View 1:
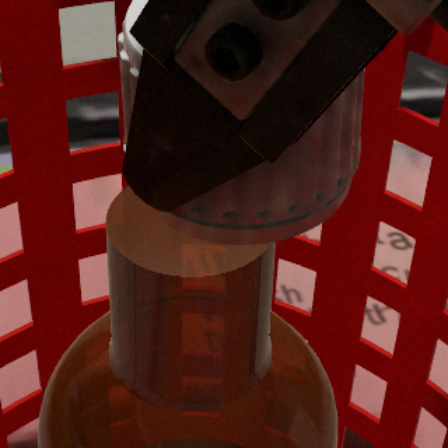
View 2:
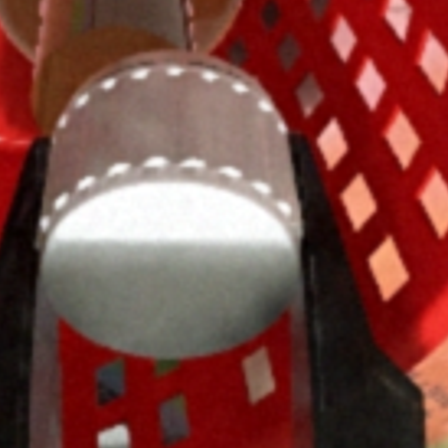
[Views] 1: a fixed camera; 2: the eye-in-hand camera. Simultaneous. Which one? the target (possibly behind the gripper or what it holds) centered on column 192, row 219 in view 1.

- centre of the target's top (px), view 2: [116, 101]
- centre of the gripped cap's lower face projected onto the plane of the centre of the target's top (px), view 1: [241, 202]
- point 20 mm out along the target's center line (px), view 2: [117, 196]

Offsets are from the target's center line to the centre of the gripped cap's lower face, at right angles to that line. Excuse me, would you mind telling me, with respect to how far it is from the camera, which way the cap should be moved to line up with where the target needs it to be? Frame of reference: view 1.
Nearer the camera
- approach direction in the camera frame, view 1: [-0.08, 0.78, 0.63]
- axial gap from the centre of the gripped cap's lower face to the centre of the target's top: 5.6 mm
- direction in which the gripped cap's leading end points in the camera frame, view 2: [0.03, -0.64, 0.77]
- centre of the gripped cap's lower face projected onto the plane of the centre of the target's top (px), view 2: [168, 119]
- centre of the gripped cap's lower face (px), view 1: [243, 171]

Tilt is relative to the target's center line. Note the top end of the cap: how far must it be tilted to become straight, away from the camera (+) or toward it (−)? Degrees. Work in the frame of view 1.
3°
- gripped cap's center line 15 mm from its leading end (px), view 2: [170, 219]

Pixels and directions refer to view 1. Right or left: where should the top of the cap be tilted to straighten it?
right

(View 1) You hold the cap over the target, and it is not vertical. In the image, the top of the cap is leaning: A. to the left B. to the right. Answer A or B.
A
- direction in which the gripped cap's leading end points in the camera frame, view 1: [-0.05, 0.74, 0.67]

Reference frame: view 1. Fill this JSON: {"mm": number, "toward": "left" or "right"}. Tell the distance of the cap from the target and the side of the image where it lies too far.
{"mm": 7.0, "toward": "right"}
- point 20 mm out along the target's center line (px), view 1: [193, 101]
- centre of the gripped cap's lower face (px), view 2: [170, 144]

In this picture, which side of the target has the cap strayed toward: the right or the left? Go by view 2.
It has strayed toward the right.

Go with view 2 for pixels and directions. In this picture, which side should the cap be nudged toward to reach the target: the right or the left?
It should be nudged toward the left.
